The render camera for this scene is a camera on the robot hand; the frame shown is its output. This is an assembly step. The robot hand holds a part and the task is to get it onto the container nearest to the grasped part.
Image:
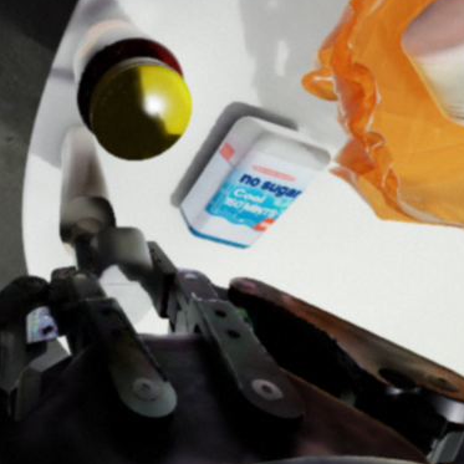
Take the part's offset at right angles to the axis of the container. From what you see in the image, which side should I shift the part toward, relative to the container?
The left
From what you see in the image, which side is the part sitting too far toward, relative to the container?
The right
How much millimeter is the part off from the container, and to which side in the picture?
12.2 mm to the right
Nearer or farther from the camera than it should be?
farther
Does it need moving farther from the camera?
No.
